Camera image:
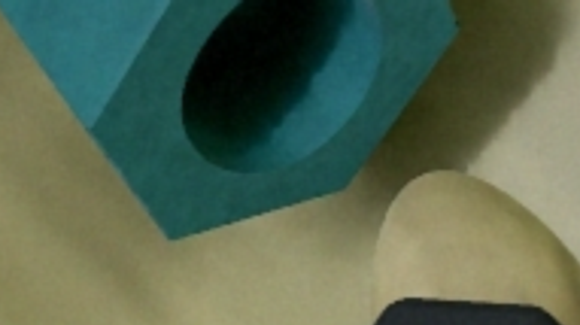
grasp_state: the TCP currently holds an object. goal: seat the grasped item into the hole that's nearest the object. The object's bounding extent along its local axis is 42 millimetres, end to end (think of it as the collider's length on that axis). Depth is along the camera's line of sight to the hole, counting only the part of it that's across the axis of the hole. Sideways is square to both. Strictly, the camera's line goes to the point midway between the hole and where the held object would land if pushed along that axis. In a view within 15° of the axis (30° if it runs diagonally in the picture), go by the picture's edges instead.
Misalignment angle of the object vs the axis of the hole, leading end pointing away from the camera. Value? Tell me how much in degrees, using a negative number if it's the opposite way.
-17
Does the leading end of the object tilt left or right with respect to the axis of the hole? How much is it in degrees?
right, 18 degrees
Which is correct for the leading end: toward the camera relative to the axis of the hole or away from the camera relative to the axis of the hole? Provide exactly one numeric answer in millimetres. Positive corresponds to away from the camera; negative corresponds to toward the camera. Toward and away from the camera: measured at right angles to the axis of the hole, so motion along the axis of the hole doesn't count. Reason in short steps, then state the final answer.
Leading end at (425, 176), hole at (282, 78)
Gap along the axis ≈ 22.9 mm
Pushed straight in, it lands at (293, 18)
Its miss has a component of 37.8 px toward the camera
Scale that way ≈ 7.03 px/mm
Offset = 37.8 / 7.03 = 5.4 mm
=> -5.4
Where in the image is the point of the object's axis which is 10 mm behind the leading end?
(464, 282)
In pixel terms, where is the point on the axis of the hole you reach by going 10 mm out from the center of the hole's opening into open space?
(335, 144)
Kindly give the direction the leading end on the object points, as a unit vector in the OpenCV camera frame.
[-0.33, -0.93, 0.15]
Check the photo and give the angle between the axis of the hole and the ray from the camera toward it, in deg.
51 degrees
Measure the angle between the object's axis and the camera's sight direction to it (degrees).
72 degrees
